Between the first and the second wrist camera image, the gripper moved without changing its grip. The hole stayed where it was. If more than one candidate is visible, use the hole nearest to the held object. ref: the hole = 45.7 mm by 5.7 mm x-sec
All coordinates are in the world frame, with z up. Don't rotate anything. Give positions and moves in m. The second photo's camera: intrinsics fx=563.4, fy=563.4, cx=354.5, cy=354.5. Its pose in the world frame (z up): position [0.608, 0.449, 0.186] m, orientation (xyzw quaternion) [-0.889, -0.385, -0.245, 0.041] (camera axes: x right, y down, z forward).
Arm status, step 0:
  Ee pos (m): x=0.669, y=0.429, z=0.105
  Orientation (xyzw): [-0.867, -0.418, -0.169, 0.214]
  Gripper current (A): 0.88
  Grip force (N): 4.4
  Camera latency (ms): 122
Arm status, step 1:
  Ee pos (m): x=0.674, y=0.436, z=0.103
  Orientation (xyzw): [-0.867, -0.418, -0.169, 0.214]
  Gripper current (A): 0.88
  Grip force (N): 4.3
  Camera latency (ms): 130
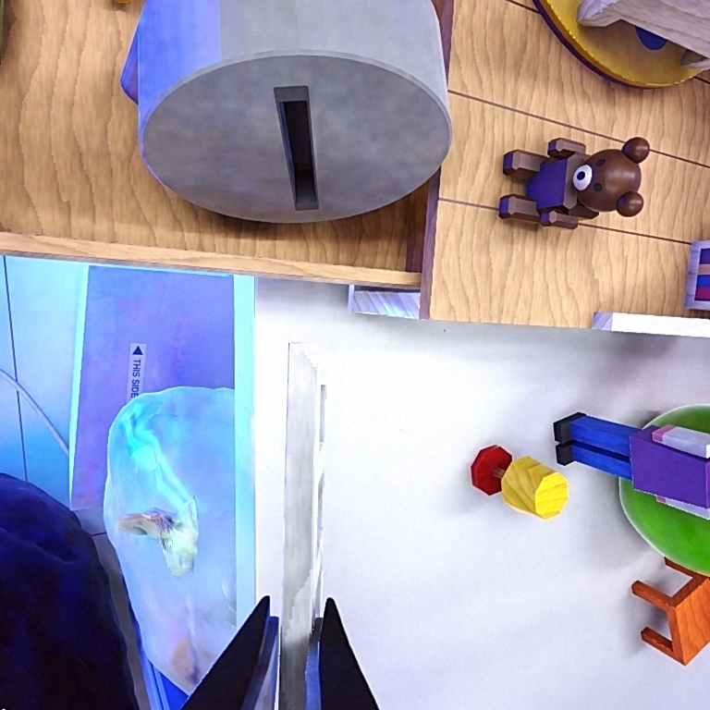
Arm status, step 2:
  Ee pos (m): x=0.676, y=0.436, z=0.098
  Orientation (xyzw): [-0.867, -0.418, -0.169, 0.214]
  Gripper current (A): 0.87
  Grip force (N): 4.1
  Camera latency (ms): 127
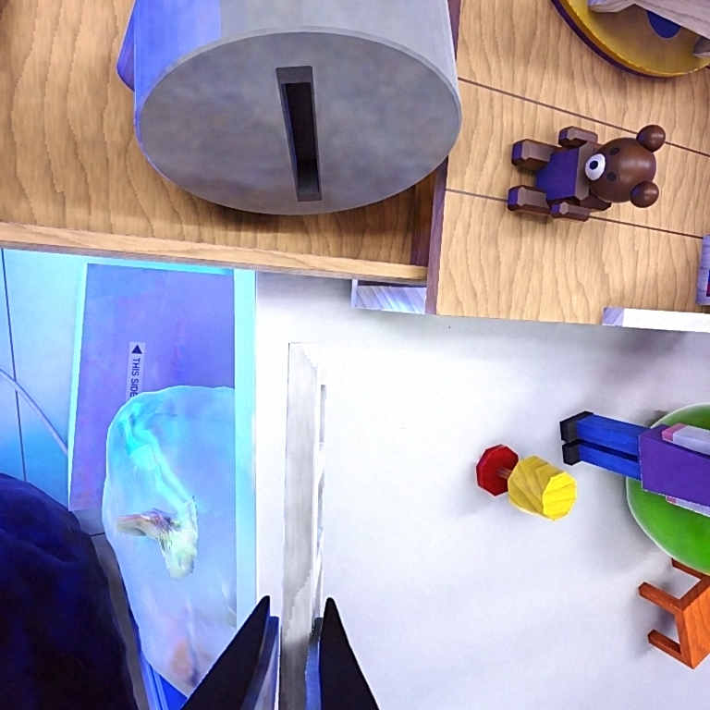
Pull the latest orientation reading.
[-0.867, -0.418, -0.169, 0.214]

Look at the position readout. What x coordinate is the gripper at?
0.676

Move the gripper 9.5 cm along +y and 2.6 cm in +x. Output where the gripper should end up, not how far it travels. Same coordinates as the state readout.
x=0.702, y=0.531, z=0.098

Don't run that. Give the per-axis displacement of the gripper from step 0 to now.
x=0.007, y=0.007, z=-0.007
